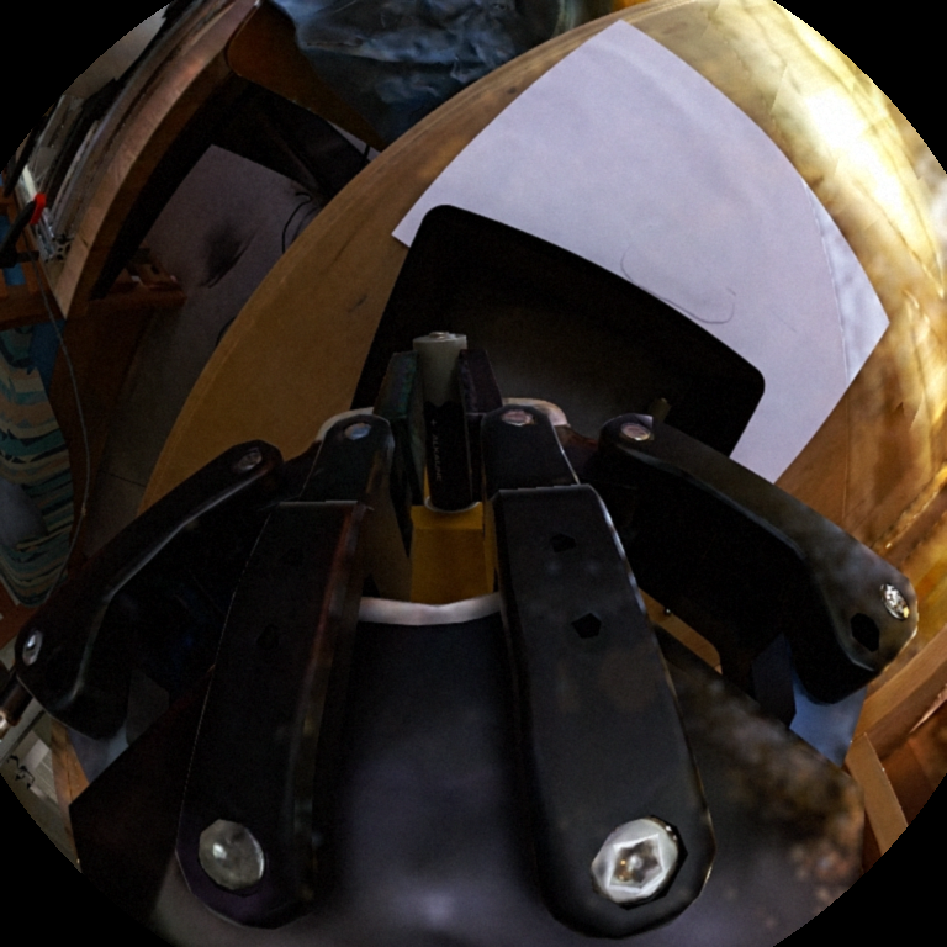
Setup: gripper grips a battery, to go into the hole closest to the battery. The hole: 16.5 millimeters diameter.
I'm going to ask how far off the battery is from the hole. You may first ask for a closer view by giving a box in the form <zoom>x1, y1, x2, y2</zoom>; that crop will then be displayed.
<zoom>330, 340, 600, 610</zoom>
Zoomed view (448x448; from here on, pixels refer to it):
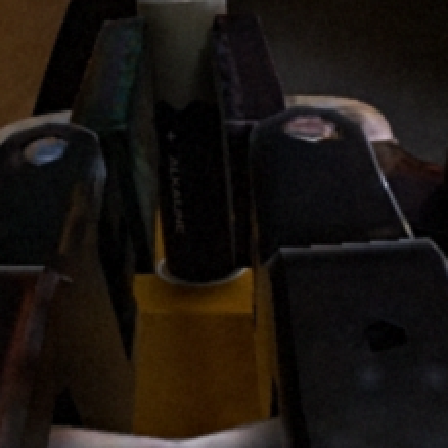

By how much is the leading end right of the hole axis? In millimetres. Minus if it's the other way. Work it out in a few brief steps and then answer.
Leading end at (202, 263), hole at (202, 264)
Gap along the axis ≈ 2.6 mm
Pushed straight in, it lands at (203, 275)
Its miss has a component of 0.3 px right
Scale that way ≈ 5.22 px/mm
Offset = 0.3 / 5.22 = 0.1 mm
Answer: 0.1

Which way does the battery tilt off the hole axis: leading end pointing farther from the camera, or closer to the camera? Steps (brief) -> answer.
If it were straight, the battery would be seen about 65° from end-on
It's seen about 60° from end-on
Its tail end leans 65 - 60 = 5° closer to the camera, so its leading end points farther from the camera
Answer: Farther

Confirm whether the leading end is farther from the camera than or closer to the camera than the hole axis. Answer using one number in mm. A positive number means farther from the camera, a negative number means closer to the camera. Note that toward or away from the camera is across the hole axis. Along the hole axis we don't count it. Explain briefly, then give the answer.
Leading end at (202, 263), hole at (202, 264)
Gap along the axis ≈ 2.6 mm
Pushed straight in, it lands at (203, 275)
Its miss has a component of 11.1 px closer to the camera
Scale that way ≈ 2.27 px/mm
Offset = 11.1 / 2.27 = 4.9 mm
Answer: -4.9

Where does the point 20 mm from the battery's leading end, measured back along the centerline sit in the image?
(194, 163)

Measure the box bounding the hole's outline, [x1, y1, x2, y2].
[160, 247, 244, 284]

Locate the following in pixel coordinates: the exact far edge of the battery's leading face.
(201, 245)

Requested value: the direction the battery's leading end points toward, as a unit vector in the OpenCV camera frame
[0.05, 0.89, 0.45]

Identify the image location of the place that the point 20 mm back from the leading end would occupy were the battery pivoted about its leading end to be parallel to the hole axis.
(194, 160)

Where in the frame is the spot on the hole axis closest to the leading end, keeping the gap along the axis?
(201, 252)

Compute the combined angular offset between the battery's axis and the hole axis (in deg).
5
